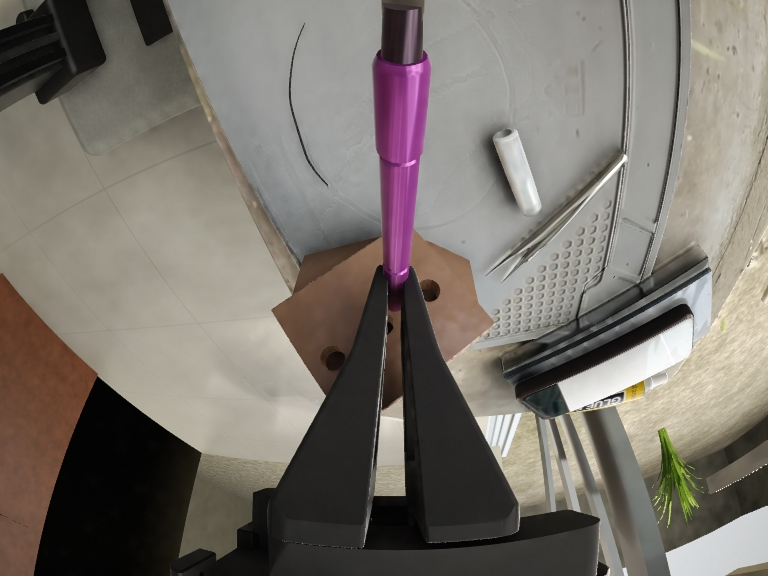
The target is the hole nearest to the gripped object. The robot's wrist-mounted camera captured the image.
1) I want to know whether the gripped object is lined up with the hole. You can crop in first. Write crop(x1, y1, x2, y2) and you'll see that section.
crop(360, 280, 460, 380)
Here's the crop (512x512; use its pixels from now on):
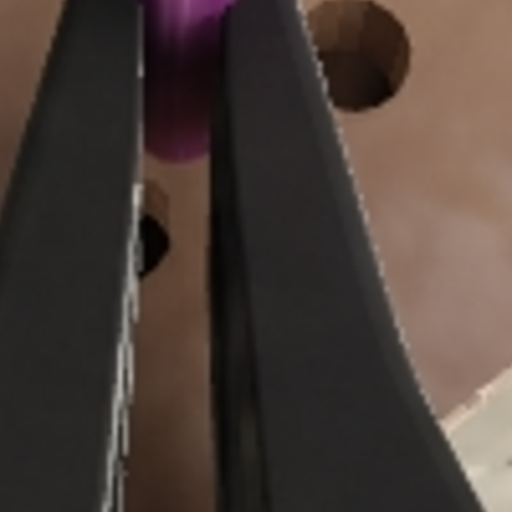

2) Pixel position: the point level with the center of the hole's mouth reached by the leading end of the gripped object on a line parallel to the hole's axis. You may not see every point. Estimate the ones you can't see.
(177, 172)

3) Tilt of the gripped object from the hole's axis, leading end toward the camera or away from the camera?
Toward

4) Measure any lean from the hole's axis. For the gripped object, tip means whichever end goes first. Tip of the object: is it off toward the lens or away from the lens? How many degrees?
Toward the lens, 3°

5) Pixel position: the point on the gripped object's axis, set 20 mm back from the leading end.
(182, 5)

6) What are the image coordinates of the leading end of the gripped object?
(178, 126)

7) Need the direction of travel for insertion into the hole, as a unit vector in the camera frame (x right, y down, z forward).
[0.03, 0.36, 0.93]

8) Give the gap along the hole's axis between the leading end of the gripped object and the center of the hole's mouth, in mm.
11.4 mm

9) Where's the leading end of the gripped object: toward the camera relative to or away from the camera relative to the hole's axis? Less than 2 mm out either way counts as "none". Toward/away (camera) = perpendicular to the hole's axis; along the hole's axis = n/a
Away

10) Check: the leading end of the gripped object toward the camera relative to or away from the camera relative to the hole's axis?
Away

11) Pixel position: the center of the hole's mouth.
(110, 224)

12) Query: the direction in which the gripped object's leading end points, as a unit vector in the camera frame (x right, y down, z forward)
[0.02, 0.41, 0.91]

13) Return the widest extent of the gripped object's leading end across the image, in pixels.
101 px

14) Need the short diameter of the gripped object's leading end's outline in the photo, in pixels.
92 px

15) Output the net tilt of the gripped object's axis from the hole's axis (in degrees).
3°

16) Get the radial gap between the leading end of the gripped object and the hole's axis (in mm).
6.6 mm
